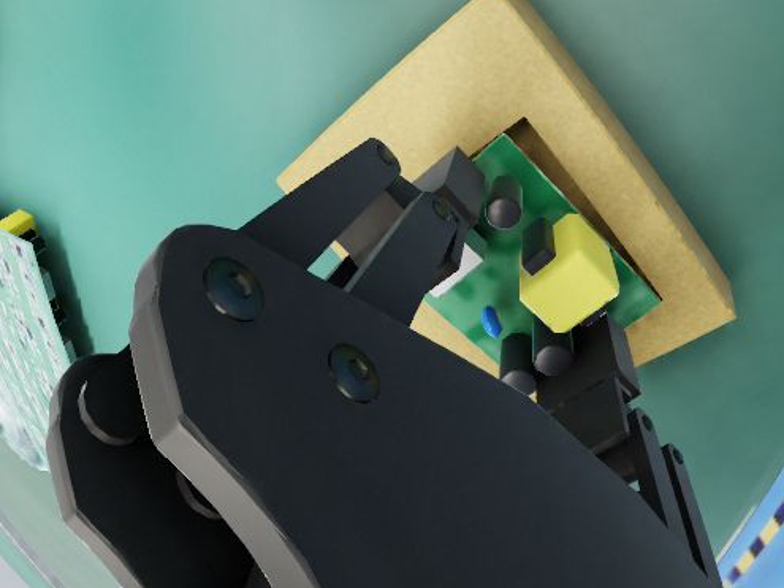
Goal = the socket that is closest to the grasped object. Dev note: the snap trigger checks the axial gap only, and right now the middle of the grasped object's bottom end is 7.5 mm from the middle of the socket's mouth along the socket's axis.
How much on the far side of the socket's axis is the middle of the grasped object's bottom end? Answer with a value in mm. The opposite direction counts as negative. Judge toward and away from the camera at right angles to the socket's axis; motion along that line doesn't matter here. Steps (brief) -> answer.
Leading end at [519, 276], socket at [528, 256]
Gap along the axis ≈ 7.5 mm
Pushed straight in, it lands at [526, 258]
Its miss has a component of 2.1 px away from the camera
Scale that way ≈ 4.02 px/mm
Offset = 2.1 / 4.02 = 0.5 mm
Answer: +0.5

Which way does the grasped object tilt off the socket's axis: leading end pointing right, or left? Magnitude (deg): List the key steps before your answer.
Leading end at [519, 276]
10 mm back along its center line: [519, 303]
If it were straight, that would be at [508, 304]
The difference has a component of 9.6 px right
At about 5.38 px/mm, that's 9.6 / 5.38 = 1.8 mm
Its tail end leans asin(1.8 / 10) = 10° that way, so its leading end points left
Answer: 10 deg left

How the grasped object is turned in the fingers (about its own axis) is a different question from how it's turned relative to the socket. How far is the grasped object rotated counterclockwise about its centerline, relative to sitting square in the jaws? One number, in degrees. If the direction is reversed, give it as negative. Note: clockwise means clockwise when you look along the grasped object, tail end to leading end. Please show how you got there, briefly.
Across its leading end, its midline runs from [456, 325] to [589, 221]
Square in the fingers, that would run from [453, 322] to [591, 225]
So it's rolled about 3° counterclockwise
Answer: +3

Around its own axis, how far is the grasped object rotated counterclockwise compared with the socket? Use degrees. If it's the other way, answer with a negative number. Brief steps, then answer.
Across its leading end, its midline runs from [456, 325] to [589, 221]
Matched to the socket, that would run from [452, 321] to [592, 226]
So it's rolled about 4° counterclockwise
Answer: +4

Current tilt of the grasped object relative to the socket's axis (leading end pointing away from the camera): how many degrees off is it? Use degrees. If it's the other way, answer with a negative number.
+5

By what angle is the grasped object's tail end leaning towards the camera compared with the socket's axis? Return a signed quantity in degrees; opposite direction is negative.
+5
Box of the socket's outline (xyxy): [395, 116, 663, 366]
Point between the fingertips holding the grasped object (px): [511, 277]
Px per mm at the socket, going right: 4.7
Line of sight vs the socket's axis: 32 deg
